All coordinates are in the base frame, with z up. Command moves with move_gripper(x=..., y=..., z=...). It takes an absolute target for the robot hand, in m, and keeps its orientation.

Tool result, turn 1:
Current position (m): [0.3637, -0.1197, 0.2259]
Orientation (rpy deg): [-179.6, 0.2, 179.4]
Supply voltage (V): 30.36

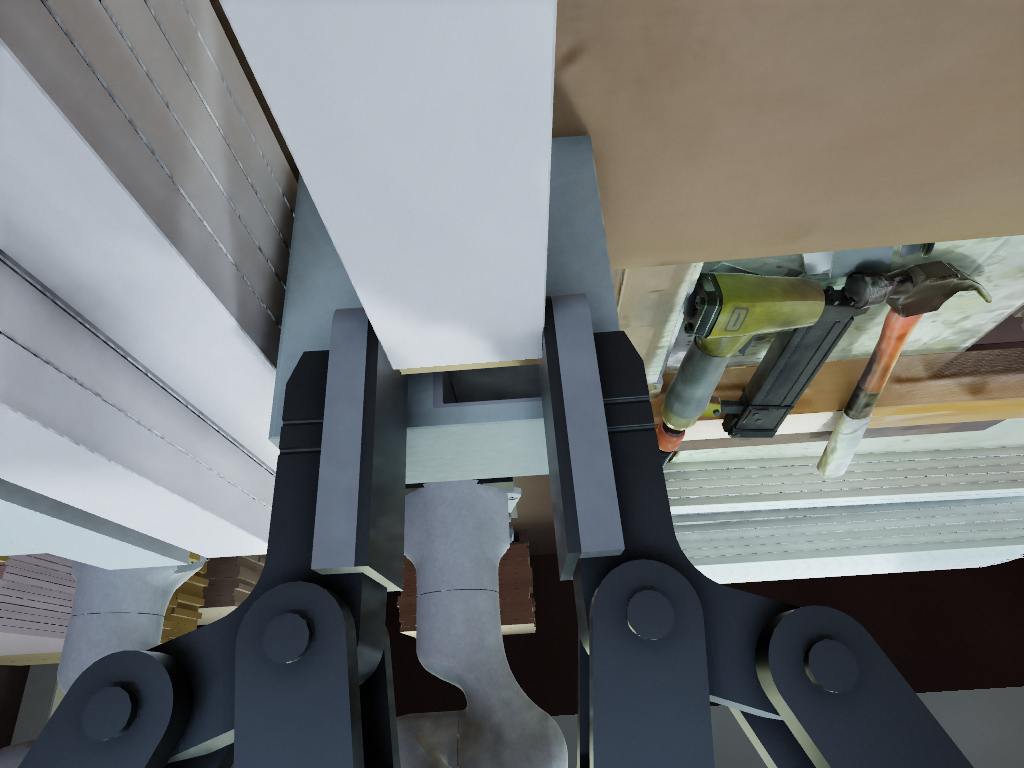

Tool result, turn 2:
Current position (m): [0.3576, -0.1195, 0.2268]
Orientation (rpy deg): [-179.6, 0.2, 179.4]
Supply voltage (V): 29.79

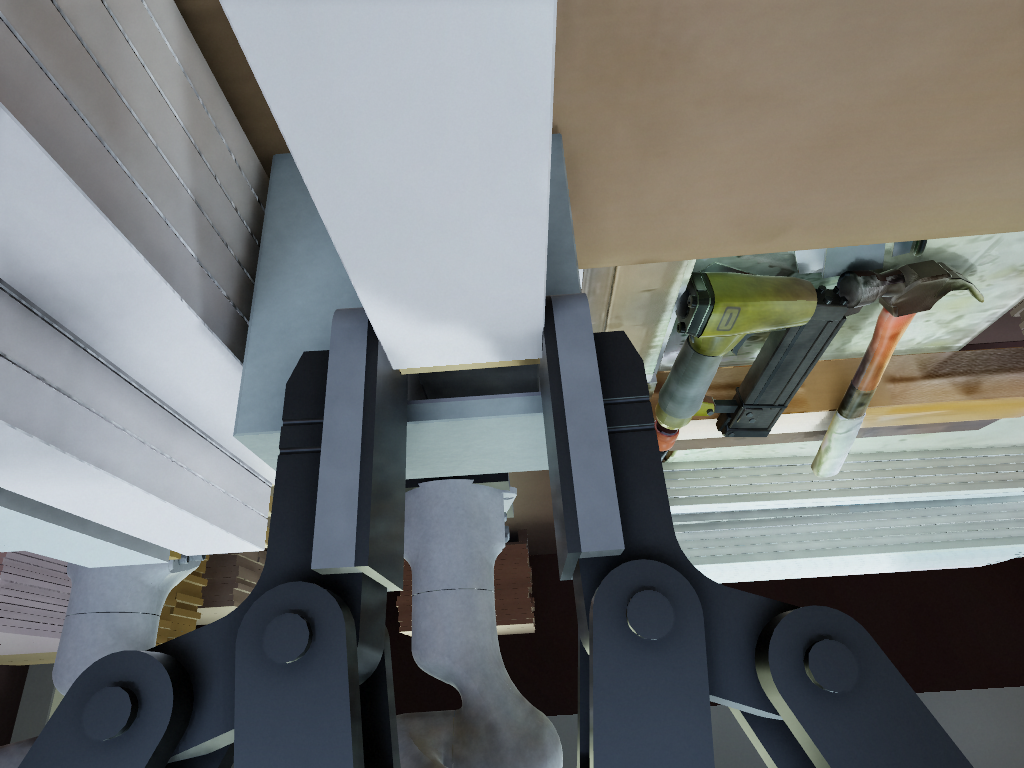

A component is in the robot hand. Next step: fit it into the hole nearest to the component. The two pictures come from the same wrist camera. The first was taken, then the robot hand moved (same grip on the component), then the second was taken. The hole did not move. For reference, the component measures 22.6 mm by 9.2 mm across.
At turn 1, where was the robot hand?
[0.3637, -0.1197, 0.2259]
